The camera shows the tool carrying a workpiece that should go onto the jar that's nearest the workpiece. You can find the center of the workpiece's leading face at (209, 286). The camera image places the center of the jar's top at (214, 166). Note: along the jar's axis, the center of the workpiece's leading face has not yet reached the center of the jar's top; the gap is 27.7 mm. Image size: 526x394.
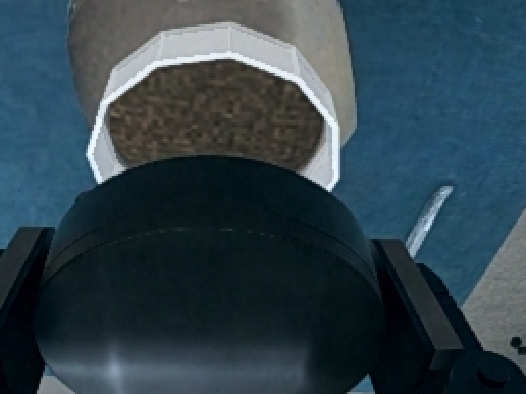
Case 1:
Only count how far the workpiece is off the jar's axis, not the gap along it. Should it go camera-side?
Yes.
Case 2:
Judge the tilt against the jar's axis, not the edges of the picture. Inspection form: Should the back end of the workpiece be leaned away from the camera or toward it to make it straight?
The back end should be leaned 4° away from the camera.
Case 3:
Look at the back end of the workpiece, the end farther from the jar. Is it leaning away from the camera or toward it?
Toward it
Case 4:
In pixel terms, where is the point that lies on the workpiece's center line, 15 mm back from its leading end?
(209, 348)
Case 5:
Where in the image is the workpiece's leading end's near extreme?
(213, 153)
